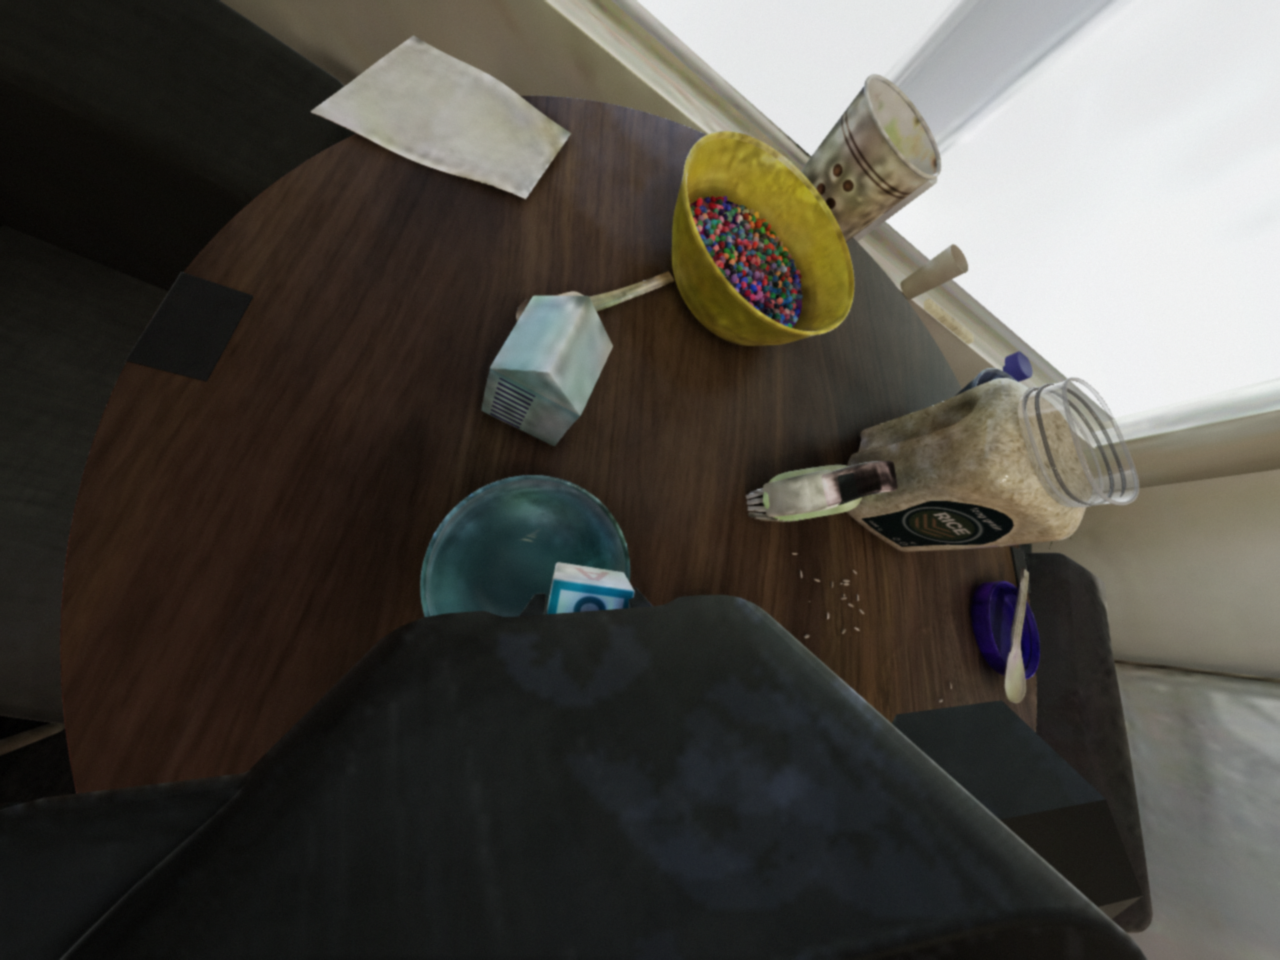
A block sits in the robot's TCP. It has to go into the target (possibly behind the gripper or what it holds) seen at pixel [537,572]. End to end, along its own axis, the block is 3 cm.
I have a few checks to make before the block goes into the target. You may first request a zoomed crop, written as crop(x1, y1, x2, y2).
crop(380, 350, 830, 800)
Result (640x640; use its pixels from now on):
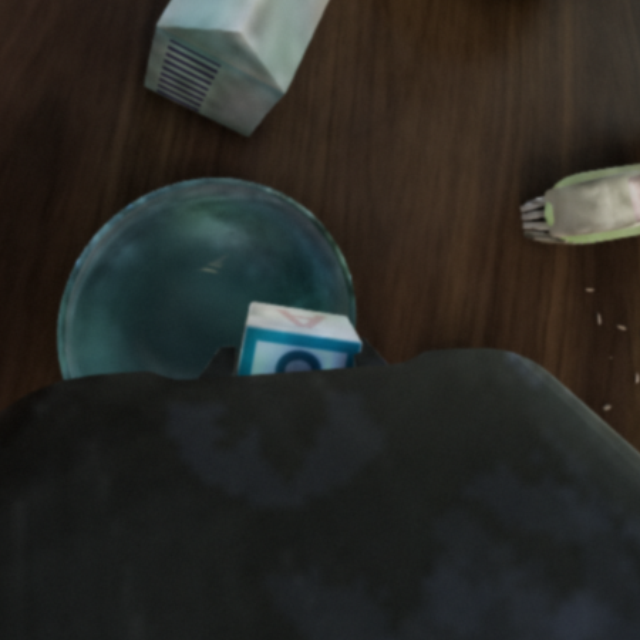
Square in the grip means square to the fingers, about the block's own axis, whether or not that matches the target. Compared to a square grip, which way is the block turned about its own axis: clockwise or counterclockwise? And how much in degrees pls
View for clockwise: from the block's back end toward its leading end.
Clockwise, 12 degrees
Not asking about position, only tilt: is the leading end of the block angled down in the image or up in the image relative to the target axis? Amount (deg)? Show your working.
Leading end at (291, 357)
10 mm back along its center line: (292, 368)
If it were straight, that would be at (301, 359)
The difference has a component of 9.0 px down in the image
At about 3.71 px/mm, that's 9.0 / 3.71 = 2.4 mm
Its back end leans asin(2.4 / 10) = 14° that way, so its leading end points up in the image
=> Up, 14 degrees
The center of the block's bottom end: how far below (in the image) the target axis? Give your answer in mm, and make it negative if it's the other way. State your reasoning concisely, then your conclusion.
Leading end at (291, 357), target at (224, 316)
Gap along the axis ≈ 12.3 mm
Pushed straight in, it lands at (279, 356)
Its miss has a component of 40.0 px down in the image
Scale that way ≈ 3.29 px/mm
Offset = 40.0 / 3.29 = 12.2 mm
=> 12.2
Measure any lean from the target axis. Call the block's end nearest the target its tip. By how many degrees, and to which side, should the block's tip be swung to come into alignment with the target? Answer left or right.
15 degrees, left
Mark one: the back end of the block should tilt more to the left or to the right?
right
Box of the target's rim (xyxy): [64, 182, 352, 467]
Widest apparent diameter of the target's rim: 297 px
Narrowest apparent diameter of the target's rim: 275 px
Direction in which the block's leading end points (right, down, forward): [-0.17, 0.01, 0.99]
